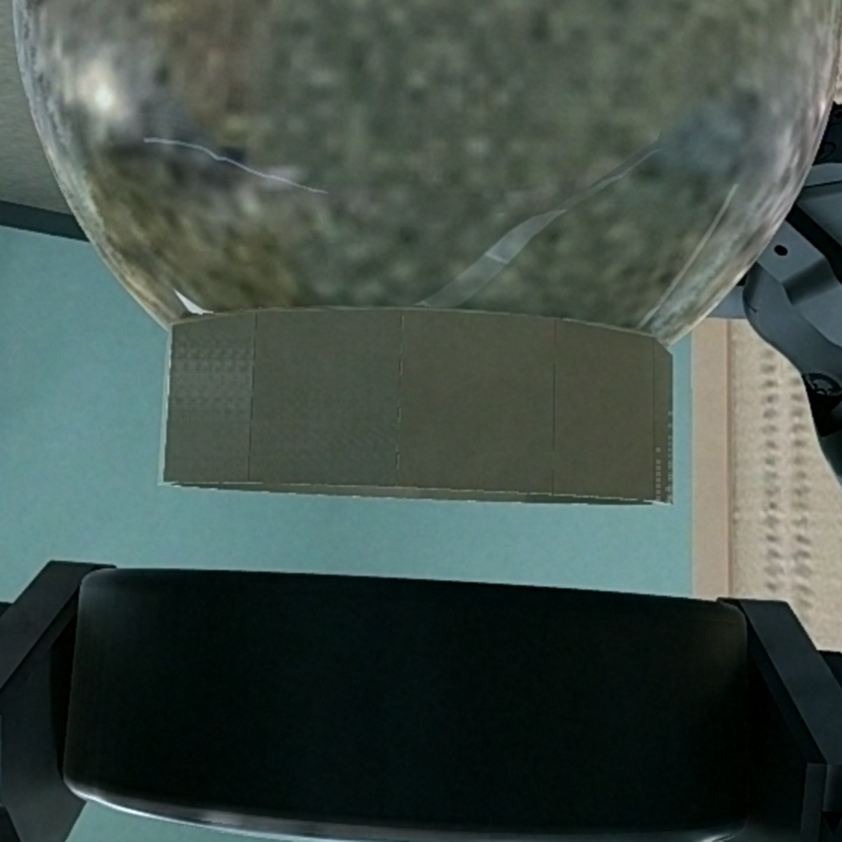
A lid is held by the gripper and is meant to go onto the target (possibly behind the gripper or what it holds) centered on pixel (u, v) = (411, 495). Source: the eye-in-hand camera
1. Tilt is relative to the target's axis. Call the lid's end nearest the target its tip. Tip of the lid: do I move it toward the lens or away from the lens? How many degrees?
Toward the lens, 4°

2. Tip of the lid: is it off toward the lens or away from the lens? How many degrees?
Away from the lens, 4°

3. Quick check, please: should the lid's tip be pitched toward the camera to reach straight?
Yes
